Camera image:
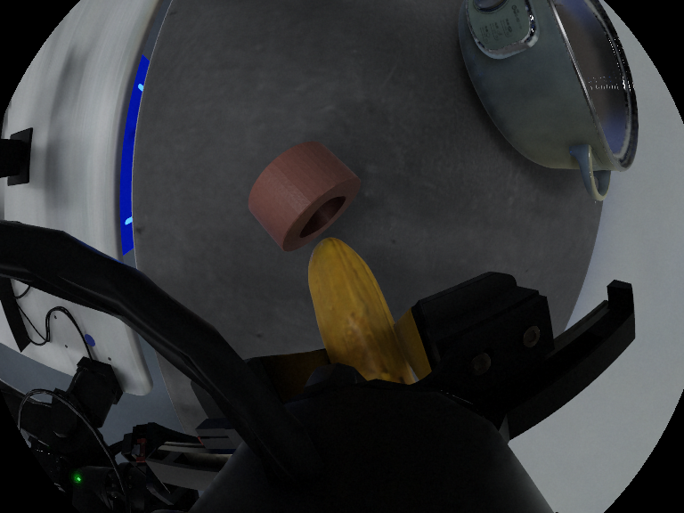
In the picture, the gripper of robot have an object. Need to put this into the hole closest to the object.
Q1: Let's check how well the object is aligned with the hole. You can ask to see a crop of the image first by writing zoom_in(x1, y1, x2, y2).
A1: zoom_in(200, 160, 450, 410)
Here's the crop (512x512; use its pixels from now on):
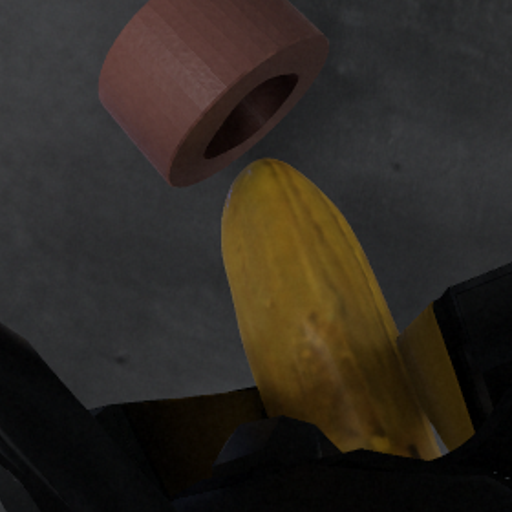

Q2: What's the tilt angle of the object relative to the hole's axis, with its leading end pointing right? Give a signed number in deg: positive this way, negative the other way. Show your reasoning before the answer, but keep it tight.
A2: Leading end at (254, 162)
50 mm back along its center line: (323, 342)
If it were straight, that would be at (382, 302)
The difference has a component of 66.7 px left
At about 3.92 px/mm, that's 66.7 / 3.92 = 17.0 mm
Its tail end leans asin(17.0 / 50) = 20° that way, so its leading end points right
Answer: 20

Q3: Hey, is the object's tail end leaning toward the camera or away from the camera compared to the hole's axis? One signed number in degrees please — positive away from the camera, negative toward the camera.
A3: -10

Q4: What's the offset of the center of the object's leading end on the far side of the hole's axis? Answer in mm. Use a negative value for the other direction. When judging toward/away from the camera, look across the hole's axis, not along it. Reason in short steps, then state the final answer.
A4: Leading end at (254, 162), hole at (252, 115)
Gap along the axis ≈ 11.5 mm
Pushed straight in, it lands at (226, 132)
Its miss has a component of 5.5 px toward the camera
Scale that way ≈ 0.99 px/mm
Offset = 5.5 / 0.99 = 5.6 mm
Answer: -5.6

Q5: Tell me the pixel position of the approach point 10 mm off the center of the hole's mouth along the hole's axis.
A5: (275, 141)

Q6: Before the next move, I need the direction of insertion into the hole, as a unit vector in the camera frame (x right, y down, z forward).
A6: [-0.67, -0.73, 0.10]

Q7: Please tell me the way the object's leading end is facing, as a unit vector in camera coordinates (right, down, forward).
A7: [-0.36, -0.90, 0.25]
